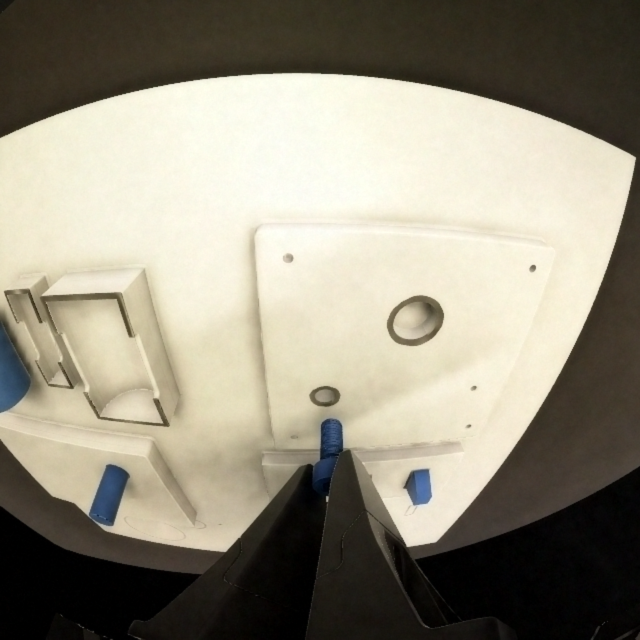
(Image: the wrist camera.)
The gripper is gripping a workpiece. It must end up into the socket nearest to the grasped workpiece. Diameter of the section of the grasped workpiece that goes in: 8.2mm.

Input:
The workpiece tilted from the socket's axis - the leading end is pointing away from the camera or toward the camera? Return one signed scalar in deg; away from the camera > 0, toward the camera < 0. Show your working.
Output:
If it were straight, the workpiece would be seen about 52° from end-on
It's seen about 47° from end-on
Its back end leans 52 - 47 = 5° toward the camera, so its leading end points away from the camera
So: 5
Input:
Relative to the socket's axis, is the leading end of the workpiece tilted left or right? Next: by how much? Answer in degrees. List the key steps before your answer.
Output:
Leading end at [331, 425]
20 mm back along its center line: [331, 467]
If it were straight, that would be at [335, 469]
The difference has a component of 3.5 px left
At about 2.92 px/mm, that's 3.5 / 2.92 = 1.2 mm
Its back end leans asin(1.2 / 20) = 3° that way, so its leading end points right
So: Right, 3°
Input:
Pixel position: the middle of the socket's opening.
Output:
[325, 396]
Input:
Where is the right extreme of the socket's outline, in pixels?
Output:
[335, 395]
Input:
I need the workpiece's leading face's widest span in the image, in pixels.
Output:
22 px
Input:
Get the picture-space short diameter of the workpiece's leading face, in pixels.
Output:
14 px
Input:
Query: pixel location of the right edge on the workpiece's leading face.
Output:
[342, 425]
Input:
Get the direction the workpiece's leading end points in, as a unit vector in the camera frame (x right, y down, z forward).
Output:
[0.02, -0.49, 0.87]
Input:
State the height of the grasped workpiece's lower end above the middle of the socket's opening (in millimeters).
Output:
15.8 mm
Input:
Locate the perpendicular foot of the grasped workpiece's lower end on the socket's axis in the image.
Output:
[327, 426]
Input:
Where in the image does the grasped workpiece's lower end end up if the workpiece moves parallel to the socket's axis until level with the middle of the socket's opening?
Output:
[329, 396]
